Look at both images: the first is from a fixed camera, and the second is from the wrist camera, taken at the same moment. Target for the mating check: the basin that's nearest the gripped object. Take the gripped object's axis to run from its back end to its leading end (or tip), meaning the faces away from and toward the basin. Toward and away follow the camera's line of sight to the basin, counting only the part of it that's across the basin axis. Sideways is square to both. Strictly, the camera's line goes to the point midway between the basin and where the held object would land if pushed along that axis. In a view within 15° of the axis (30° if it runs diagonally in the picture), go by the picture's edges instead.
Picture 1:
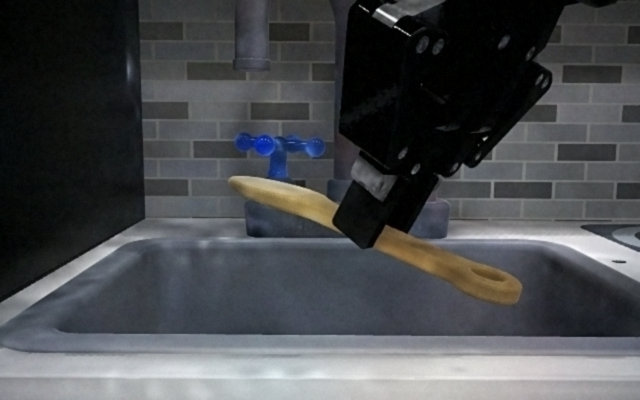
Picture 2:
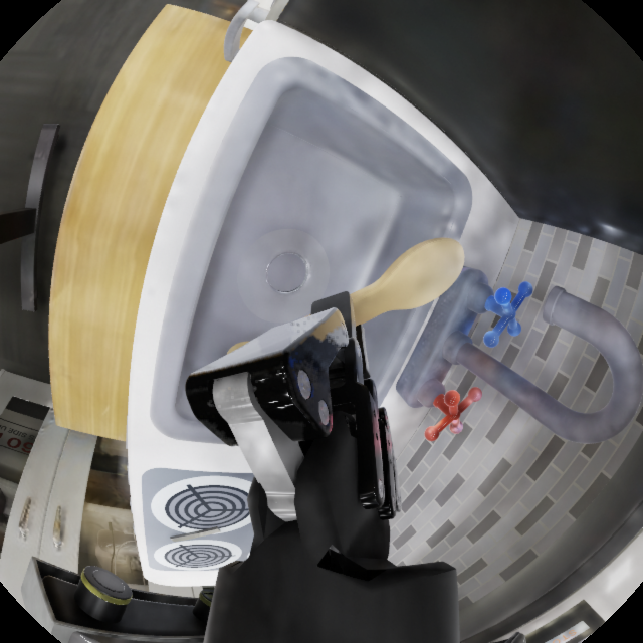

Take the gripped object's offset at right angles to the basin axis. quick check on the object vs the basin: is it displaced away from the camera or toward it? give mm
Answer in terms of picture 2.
away from the camera, 1.5 mm

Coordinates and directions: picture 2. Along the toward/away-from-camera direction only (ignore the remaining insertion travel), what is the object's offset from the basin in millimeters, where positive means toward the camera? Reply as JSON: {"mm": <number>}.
{"mm": -1.5}

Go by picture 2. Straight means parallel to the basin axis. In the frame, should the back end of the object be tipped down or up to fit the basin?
up

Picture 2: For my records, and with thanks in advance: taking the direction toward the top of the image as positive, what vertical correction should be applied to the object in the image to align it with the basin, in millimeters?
-1.9 mm

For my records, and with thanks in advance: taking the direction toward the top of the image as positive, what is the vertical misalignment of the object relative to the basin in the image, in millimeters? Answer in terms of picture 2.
+1.9 mm
